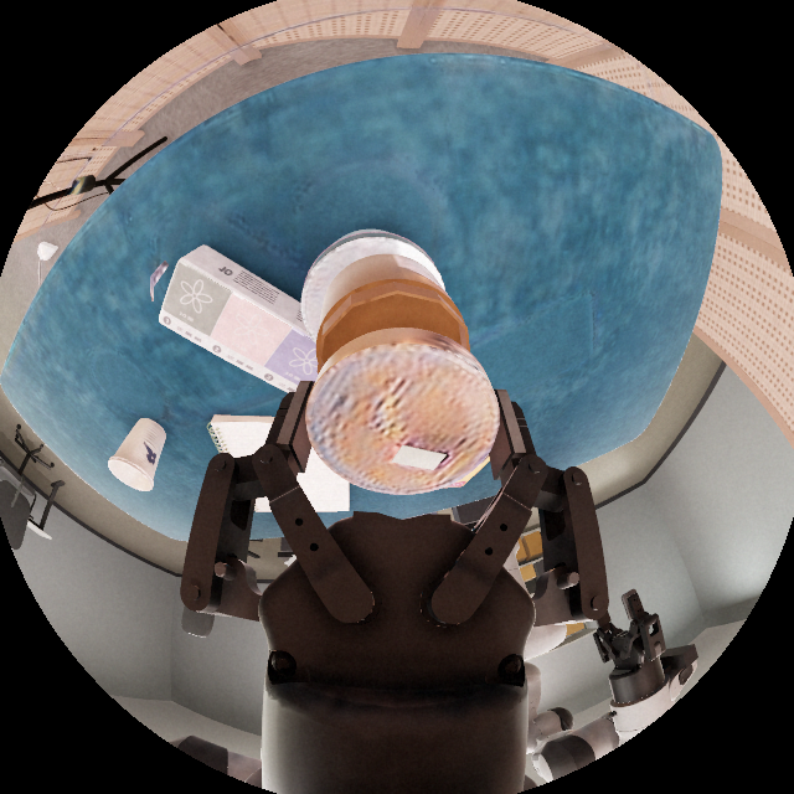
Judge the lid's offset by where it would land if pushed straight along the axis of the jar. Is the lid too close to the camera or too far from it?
Too far
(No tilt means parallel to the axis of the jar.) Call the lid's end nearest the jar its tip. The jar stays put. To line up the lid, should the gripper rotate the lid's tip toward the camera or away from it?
Rotate the tip 11° toward the camera.
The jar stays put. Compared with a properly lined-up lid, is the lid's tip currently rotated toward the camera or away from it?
The tip is rotated 11° away from the camera.
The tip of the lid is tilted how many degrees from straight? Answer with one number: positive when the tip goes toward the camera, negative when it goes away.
-11°
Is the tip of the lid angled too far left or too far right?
Too far right
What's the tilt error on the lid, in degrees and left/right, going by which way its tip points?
7° right
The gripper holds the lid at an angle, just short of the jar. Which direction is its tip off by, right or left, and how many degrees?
Right, 7 degrees
